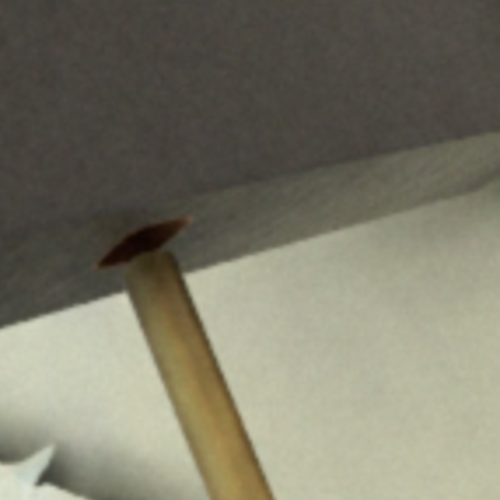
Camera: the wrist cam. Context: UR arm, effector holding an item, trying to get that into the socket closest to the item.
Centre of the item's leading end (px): (146, 262)
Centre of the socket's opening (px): (143, 243)
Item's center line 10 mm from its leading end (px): (186, 362)

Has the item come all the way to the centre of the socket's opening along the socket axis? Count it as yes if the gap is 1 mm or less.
Yes
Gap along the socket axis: 0.7 mm
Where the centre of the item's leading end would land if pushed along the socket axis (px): (142, 255)

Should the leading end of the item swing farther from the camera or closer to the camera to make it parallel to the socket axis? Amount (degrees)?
9° closer

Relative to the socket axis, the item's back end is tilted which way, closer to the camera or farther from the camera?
Closer

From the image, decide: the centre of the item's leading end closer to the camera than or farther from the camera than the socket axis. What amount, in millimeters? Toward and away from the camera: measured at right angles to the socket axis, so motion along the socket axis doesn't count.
3.8 mm farther

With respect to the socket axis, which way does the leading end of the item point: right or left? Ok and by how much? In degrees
5° right

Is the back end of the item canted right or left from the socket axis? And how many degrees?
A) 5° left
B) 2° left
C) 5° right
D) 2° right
A

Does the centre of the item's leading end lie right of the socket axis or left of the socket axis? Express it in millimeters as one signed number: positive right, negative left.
-0.5
